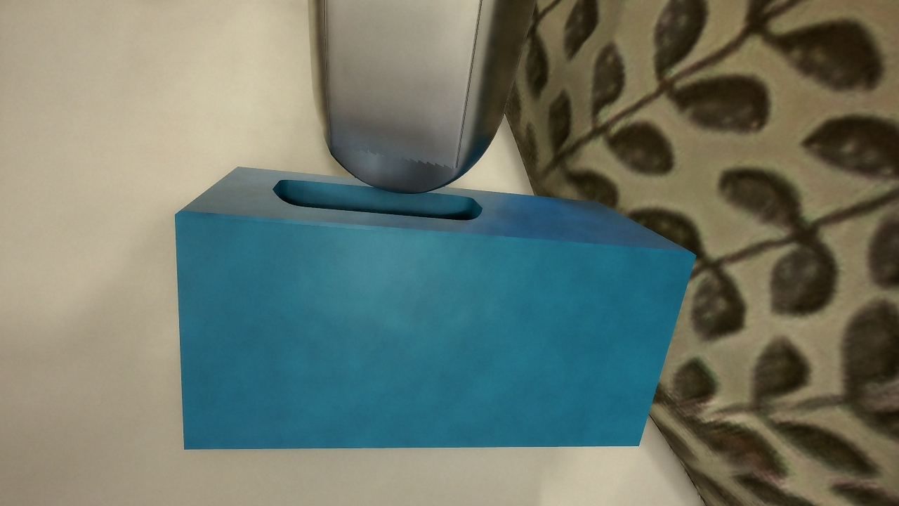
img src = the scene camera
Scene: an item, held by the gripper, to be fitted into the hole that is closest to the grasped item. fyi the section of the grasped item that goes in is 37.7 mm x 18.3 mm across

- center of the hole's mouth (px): (381, 199)
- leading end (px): (398, 186)
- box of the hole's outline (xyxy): [274, 180, 482, 220]
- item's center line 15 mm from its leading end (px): (406, 109)
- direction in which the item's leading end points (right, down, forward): [-0.13, 0.91, 0.40]
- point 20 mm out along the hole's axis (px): (391, 95)
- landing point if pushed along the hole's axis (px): (397, 201)
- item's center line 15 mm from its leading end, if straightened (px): (406, 108)

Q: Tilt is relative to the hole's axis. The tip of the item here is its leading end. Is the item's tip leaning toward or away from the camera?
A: It's leaning away from the camera.

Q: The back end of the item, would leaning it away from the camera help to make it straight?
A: Yes

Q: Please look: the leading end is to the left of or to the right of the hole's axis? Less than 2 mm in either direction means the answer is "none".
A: right

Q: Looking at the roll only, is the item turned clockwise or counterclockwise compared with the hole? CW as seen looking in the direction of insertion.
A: clockwise

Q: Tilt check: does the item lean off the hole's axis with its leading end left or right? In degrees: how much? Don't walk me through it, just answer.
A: 0 deg

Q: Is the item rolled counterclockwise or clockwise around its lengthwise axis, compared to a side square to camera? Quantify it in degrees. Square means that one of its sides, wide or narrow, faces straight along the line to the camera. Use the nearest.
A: 14 deg clockwise
